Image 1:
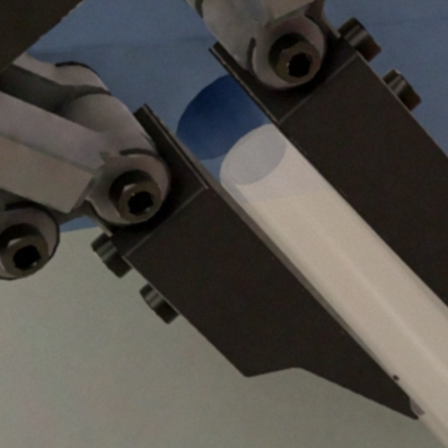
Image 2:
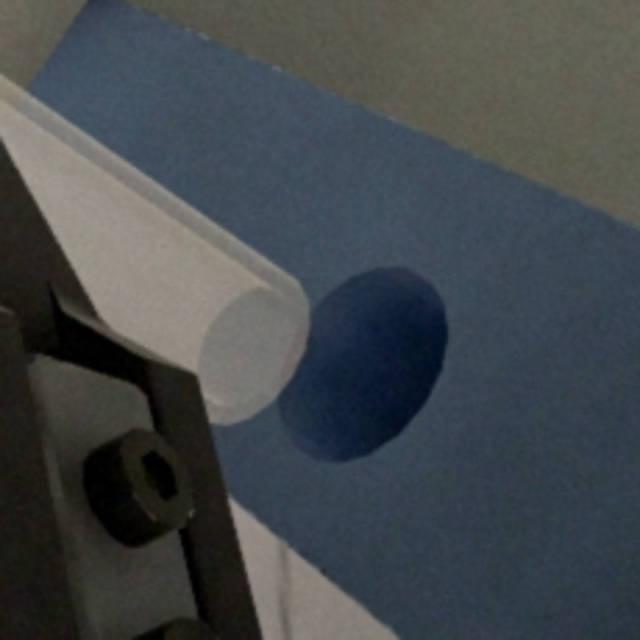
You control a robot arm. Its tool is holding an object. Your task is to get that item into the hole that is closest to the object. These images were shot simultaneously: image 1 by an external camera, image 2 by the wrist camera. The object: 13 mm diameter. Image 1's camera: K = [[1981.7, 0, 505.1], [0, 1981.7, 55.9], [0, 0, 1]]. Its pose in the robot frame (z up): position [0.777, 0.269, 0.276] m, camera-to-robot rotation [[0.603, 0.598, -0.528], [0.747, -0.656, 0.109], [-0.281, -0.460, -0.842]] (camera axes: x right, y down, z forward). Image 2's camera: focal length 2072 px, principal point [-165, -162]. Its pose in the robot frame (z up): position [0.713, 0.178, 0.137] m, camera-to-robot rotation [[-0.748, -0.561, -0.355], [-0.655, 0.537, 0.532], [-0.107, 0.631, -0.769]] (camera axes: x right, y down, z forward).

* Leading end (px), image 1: [257, 158]
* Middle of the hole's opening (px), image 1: [225, 115]
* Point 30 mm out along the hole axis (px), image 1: [334, 241]
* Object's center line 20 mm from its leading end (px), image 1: [334, 245]
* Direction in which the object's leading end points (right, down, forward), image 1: [-0.60, -0.59, 0.54]
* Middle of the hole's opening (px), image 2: [360, 362]
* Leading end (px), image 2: [245, 346]
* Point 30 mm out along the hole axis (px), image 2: [105, 179]
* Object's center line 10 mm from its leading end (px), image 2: [154, 285]
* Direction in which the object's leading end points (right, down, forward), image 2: [0.76, 0.55, 0.36]
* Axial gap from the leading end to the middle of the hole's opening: 15.0 mm
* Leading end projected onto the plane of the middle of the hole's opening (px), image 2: [372, 435]
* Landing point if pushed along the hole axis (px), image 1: [204, 96]
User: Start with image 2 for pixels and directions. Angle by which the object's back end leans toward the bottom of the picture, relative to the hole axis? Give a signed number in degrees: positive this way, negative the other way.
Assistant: 1
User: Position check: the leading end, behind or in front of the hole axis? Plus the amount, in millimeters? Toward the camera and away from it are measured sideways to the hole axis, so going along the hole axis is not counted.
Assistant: In front, 5.9 mm
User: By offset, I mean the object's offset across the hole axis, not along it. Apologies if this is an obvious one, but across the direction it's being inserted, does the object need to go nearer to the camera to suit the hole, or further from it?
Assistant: further
